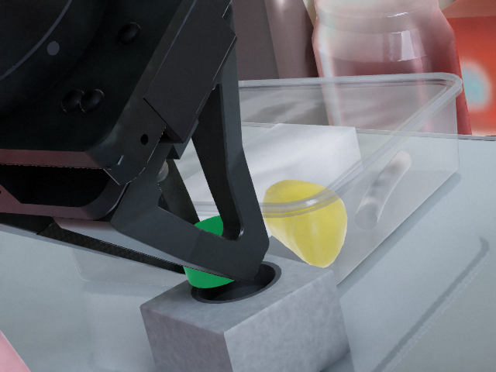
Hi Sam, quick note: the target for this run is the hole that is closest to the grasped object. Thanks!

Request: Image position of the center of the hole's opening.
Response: (236, 281)

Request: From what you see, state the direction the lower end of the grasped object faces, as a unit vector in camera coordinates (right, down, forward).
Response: [0.29, 0.87, 0.40]

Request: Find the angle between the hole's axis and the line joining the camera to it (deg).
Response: 67°

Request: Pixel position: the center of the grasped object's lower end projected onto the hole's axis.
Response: (233, 270)

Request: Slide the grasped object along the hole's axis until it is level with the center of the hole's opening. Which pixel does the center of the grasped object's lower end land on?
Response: (225, 279)

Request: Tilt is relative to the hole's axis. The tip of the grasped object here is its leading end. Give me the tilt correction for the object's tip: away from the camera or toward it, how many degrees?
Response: Toward the camera, 4°

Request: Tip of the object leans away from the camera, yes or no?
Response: Yes

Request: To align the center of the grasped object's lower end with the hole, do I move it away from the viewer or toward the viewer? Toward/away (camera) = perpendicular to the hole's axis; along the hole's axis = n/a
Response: toward

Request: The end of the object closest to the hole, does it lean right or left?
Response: It leans right.

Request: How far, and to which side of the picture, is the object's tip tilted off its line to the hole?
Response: 5° to the right
